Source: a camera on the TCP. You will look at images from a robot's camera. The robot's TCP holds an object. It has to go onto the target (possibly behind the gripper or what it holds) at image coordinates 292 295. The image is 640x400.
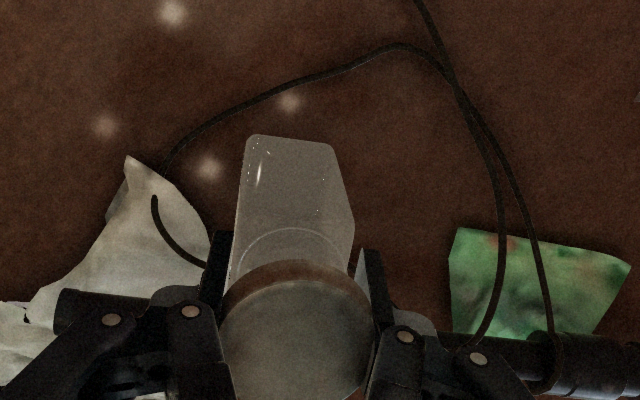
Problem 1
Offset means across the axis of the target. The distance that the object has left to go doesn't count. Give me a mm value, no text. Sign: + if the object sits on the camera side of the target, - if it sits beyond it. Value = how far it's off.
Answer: 7.7

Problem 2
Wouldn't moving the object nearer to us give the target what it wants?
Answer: No
